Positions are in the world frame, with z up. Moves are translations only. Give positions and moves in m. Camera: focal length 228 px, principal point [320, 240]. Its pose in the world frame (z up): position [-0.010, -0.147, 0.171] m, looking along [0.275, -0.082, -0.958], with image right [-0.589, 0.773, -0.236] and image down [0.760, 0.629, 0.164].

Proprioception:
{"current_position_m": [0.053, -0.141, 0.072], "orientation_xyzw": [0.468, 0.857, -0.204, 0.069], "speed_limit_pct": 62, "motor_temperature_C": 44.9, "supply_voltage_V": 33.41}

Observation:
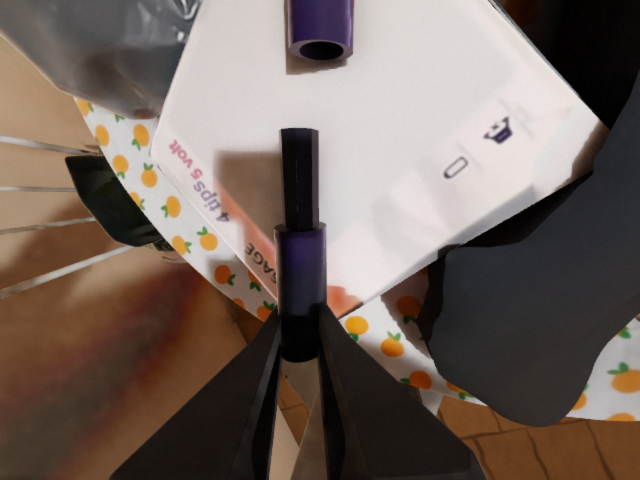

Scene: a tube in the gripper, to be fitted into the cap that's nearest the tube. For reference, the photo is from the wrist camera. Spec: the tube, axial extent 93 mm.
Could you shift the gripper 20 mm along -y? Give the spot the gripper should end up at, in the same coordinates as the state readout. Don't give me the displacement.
[0.053, -0.161, 0.072]
